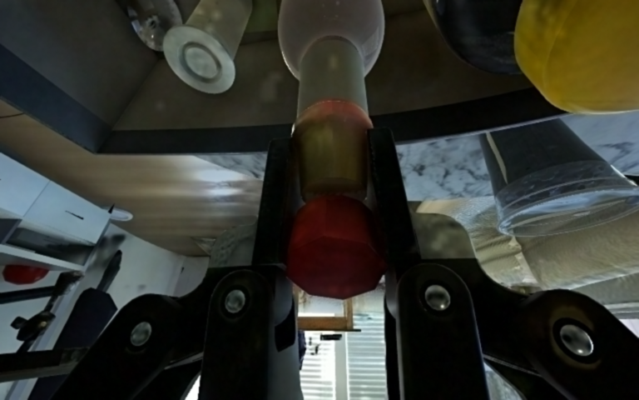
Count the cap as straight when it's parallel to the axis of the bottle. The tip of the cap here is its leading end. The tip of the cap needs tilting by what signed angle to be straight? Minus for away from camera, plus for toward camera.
+24.1°
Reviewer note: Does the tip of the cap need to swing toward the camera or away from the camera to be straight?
The tip needs to swing 24.1° toward the camera.
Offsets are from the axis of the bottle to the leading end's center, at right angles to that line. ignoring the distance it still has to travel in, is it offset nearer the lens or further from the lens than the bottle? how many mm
further from the lens, 6.7 mm
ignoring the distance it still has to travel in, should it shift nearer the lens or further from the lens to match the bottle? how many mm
nearer the lens, 6.7 mm
